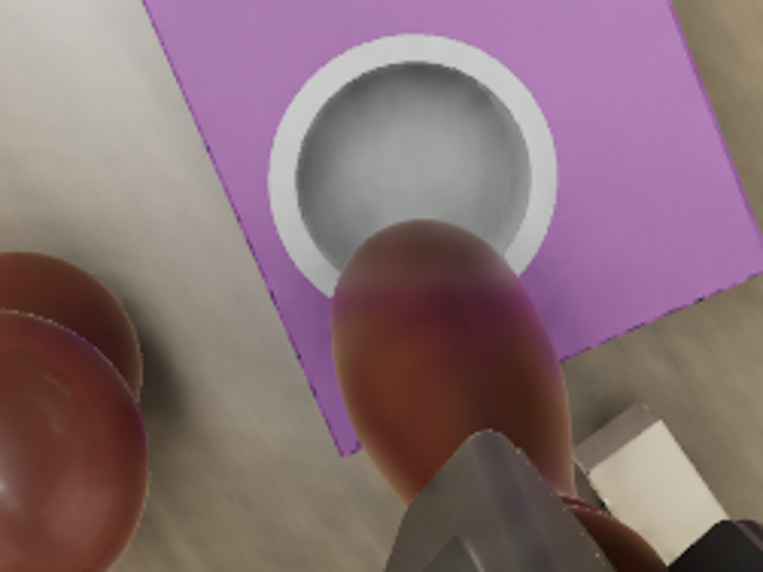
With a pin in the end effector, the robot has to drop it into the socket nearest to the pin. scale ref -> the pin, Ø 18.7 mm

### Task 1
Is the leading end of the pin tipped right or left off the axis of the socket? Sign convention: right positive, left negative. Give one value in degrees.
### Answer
-1
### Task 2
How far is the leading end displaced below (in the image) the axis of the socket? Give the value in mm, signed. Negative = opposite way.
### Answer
10.8
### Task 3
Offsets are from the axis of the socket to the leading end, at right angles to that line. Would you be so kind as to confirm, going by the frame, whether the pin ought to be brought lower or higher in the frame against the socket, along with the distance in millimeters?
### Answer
Higher, 10.8 mm
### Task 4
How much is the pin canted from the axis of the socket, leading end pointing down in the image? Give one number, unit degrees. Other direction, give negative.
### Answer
-11
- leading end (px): (419, 298)
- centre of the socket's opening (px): (414, 180)
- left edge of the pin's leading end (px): (330, 302)
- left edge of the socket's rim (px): (295, 182)
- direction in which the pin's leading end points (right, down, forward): [-0.19, -0.33, 0.92]
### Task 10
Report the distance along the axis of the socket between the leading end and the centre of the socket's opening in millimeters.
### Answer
Unclear from nearly end-on: probably 0 to 10 mm. A look from the side would settle it.
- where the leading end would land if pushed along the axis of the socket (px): (414, 291)
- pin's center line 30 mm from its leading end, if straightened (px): (464, 359)
